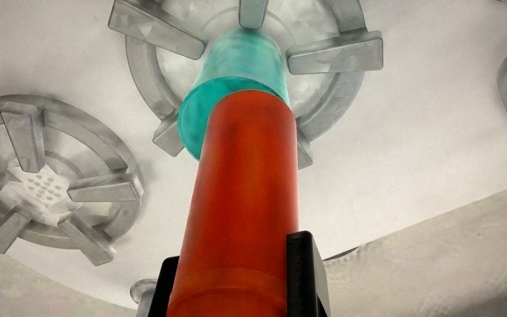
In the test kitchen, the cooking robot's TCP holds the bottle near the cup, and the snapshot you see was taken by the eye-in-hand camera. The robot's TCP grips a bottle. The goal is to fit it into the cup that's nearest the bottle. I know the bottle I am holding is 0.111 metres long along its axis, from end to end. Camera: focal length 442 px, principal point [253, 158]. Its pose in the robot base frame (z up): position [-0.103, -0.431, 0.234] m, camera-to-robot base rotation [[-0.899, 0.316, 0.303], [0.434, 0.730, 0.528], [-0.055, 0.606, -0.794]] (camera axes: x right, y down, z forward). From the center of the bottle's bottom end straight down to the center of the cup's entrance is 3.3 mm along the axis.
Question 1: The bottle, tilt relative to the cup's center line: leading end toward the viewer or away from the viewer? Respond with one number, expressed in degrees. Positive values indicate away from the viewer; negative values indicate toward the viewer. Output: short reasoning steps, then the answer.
Leading end at [251, 126]
50 mm back along its center line: [242, 215]
If it were straight, that would be at [242, 213]
The difference has a component of 1.9 px away from the viewer
At about 2.27 px/mm, that's 1.9 / 2.27 = 0.8 mm
Its rear end leans asin(0.8 / 50) = 1° that way, so its leading end points toward the viewer
Answer: -1
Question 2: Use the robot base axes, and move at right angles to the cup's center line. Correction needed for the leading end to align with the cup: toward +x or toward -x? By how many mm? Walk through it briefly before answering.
Move to the right ≈ -6.5 mm, along [-0.84, 0.54, 0.00]
Move away from the viewer ≈ 4.7 mm, along [0.54, 0.84, 0.00]
x: -6.5 × -0.84 + 4.7 × 0.54 = 8.0 mm
Answer: 8.0 mm +x
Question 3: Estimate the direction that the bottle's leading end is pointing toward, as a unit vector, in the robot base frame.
[-0.01, -0.01, -1.00]
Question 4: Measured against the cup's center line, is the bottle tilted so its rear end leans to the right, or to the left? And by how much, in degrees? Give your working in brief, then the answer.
Leading end at [251, 126]
50 mm back along its center line: [242, 215]
If it were straight, that would be at [242, 213]
The difference has a component of 0.1 px to the right
At about 3.17 px/mm, that's 0.1 / 3.17 = 0.0 mm
Its rear end leans asin(0.0 / 50) = 0° that way
Answer: 0°
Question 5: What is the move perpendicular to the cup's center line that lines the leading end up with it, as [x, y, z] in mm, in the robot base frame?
[8.1, 0.5, 0.0]
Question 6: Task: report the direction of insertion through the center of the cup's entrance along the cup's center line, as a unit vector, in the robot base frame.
[0.00, 0.00, -1.00]
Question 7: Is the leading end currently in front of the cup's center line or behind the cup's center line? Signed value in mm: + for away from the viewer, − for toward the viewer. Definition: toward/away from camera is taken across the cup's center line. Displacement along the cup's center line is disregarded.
-4.7
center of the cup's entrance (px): [235, 129]
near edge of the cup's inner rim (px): [241, 80]
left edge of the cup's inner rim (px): [180, 122]
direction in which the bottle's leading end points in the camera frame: [0.06, -0.62, 0.78]
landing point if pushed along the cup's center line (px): [252, 122]
